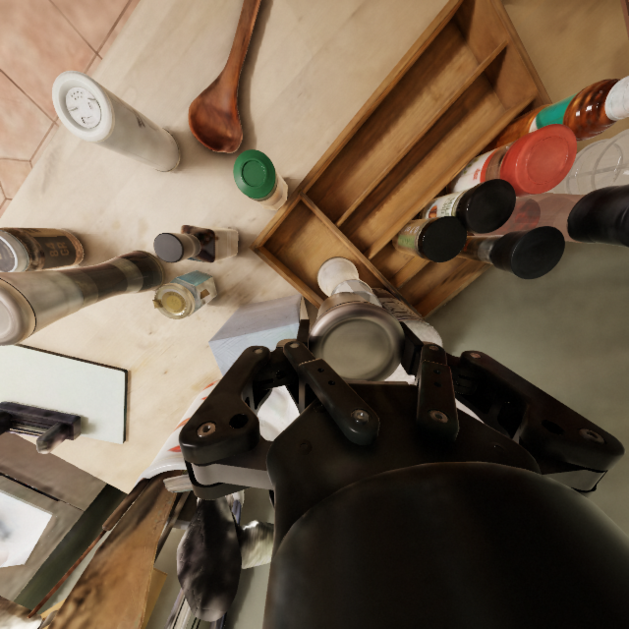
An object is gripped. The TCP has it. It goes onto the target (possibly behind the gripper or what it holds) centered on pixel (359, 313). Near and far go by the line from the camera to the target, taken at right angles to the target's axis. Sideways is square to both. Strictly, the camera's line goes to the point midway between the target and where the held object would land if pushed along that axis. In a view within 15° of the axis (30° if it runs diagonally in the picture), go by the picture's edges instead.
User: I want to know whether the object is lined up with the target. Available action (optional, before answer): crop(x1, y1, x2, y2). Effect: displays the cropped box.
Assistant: crop(290, 260, 420, 390)
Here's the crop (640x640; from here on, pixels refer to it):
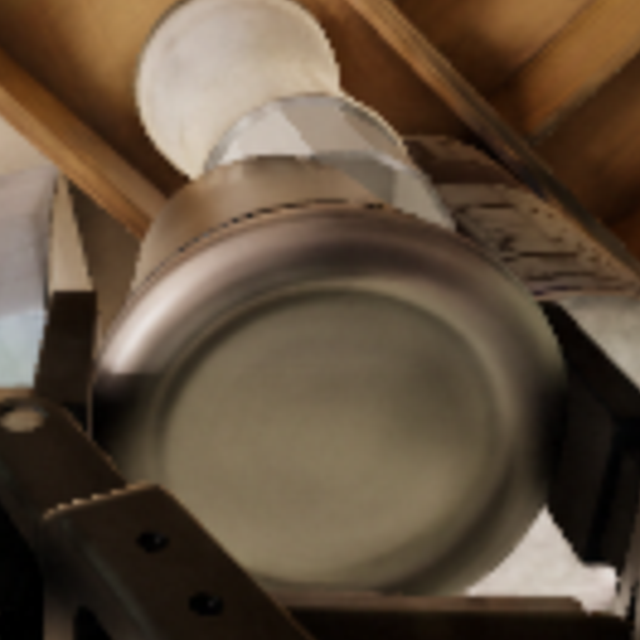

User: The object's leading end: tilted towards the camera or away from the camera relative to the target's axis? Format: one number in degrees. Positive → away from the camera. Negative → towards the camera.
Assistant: 1

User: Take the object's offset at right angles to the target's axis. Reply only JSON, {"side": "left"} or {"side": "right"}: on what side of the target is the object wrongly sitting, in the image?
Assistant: {"side": "left"}

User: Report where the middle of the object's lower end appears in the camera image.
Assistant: (268, 280)

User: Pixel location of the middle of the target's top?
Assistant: (341, 260)

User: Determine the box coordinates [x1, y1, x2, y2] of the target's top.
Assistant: [228, 149, 455, 362]

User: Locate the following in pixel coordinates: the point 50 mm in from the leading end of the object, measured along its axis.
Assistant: (314, 411)

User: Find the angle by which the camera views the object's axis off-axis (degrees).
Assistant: 23°

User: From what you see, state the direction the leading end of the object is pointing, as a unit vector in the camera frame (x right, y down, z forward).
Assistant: [0.00, -0.35, 0.94]

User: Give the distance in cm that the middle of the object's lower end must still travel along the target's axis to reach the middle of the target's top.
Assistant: 0.39 cm

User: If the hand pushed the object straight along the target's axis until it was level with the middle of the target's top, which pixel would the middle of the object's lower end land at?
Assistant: (265, 272)

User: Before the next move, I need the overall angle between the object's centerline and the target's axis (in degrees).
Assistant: 1°
